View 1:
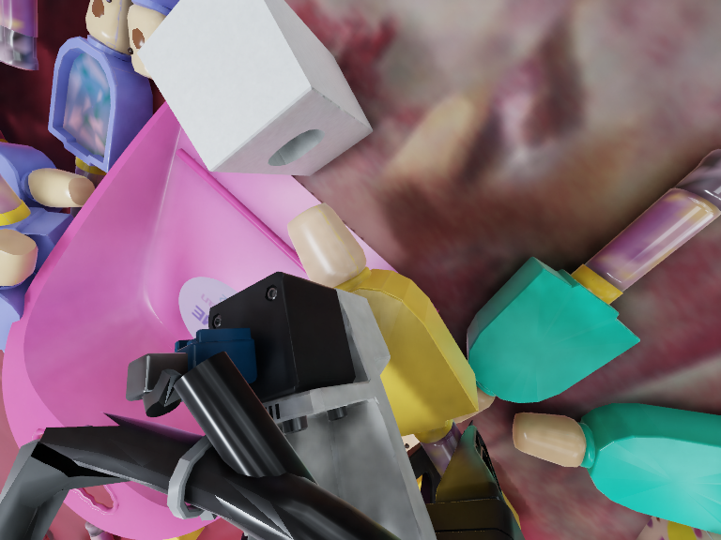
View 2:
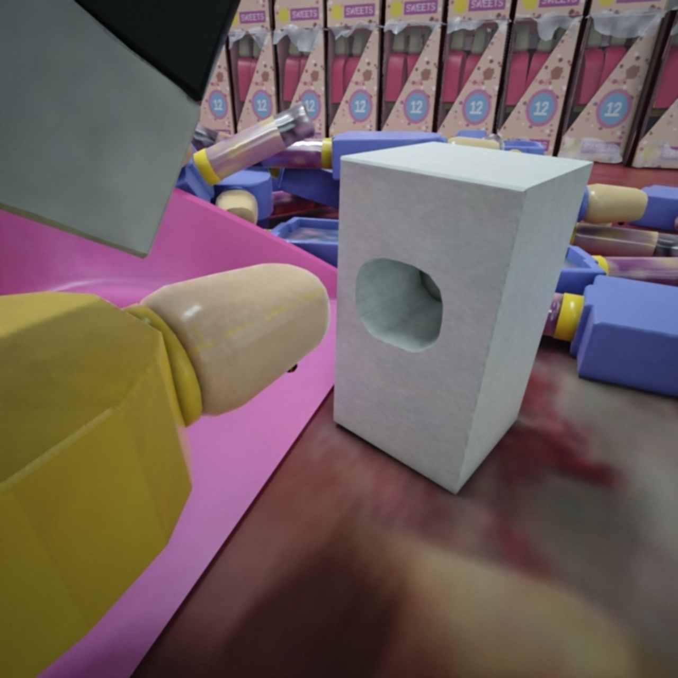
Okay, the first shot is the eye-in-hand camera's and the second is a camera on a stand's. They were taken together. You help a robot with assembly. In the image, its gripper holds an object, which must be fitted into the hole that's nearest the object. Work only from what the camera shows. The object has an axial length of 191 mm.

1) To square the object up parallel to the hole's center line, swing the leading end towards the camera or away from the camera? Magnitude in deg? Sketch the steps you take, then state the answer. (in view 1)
If it were straight, the object would be seen about 82° from end-on
It's seen about 83° from end-on
Its back end leans 83 - 82 = 1° away from the camera, so its leading end points towards the camera
=> 1° away
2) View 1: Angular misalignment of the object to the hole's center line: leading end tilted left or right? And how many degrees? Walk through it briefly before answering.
Leading end at (305, 211)
50 mm back along its center line: (360, 304)
If it were straight, that would be at (360, 305)
The difference has a component of 1.2 px right
At about 2.12 px/mm, that's 1.2 / 2.12 = 0.6 mm
Its back end leans asin(0.6 / 50) = 1° that way, so its leading end points left
=> 1° left
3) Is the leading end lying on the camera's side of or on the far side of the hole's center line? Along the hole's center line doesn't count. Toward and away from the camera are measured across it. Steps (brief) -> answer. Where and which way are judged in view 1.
View 1: leading end at (305, 211), hole at (296, 148)
View 2: leading end at (302, 299), hole at (395, 305)
Let g be the gap along the axis, d the offset away from view 1's camera, and s the offset to the right in view 1
s ≈ -11.0 mm
In view 1 it looks 24.1 mm out along the axis: 0.95 g + 0.31 d + 0.01 s = 24.1
In view 2 it looks 18.0 mm out along the axis: 0.65 g + 0.69 d - 0.32 s = 18.0
Solving: g = 26.9 mm, d = -4.4 mm
=> Camera's side
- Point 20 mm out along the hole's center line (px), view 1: (319, 188)
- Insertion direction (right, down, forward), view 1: [-0.49, -0.86, -0.12]
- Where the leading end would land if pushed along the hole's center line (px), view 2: (372, 268)
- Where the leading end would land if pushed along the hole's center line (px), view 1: (273, 158)
